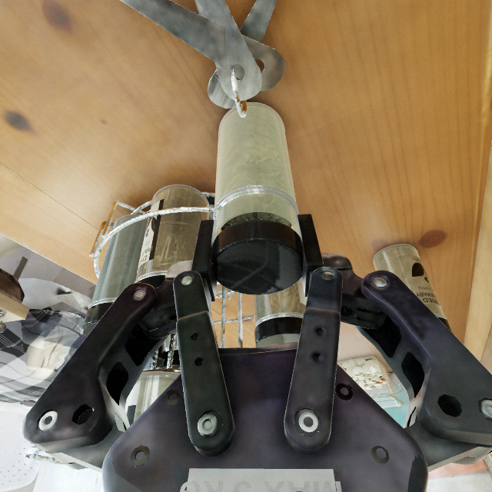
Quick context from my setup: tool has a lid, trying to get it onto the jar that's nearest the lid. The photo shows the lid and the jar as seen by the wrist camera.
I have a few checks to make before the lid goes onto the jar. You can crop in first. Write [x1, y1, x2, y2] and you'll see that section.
[190, 170, 340, 320]
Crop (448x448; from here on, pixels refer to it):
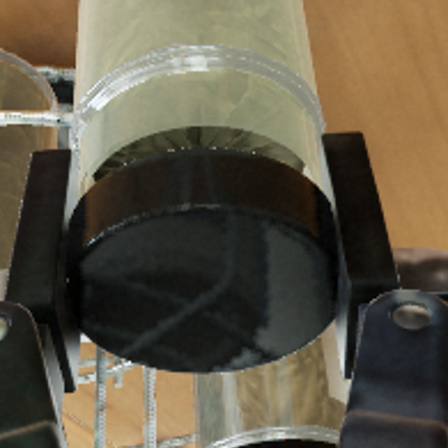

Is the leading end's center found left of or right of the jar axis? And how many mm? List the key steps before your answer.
Leading end at [202, 241], jar at [200, 204]
Gap along the axis ≈ 3.4 mm
Pushed straight on, it lands at [201, 225]
Its miss has a component of 0.2 px right
Scale that way ≈ 5.99 px/mm
Offset = 0.2 / 5.99 = 0.0 mm
Answer: 0.0 mm

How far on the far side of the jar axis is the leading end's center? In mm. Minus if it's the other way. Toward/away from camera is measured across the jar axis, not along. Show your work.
Leading end at [202, 241], jar at [200, 204]
Gap along the axis ≈ 3.4 mm
Pushed straight on, it lands at [201, 225]
Its miss has a component of 21.1 px away from the camera
Scale that way ≈ 3.63 px/mm
Offset = 21.1 / 3.63 = 5.8 mm
Answer: 5.8

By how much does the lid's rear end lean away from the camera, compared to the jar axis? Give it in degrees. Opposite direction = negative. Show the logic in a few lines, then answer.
Leading end at [202, 241]
10 mm back along its center line: [203, 289]
If it were straight, that would be at [204, 292]
The difference has a component of 2.2 px towards the camera
At about 3.36 px/mm, that's 2.2 / 3.36 = 0.7 mm
Its rear end leans asin(0.7 / 10) = 4° that way, so its leading end points away from the camera
Answer: -4

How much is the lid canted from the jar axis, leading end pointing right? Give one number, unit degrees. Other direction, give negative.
1

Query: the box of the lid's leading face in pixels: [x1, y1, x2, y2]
[67, 146, 338, 318]

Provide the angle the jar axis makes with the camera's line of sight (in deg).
52

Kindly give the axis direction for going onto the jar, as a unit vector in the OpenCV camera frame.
[-0.02, -0.80, 0.60]

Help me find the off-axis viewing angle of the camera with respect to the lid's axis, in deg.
51

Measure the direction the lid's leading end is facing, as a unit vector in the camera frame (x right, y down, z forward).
[0.00, -0.76, 0.65]
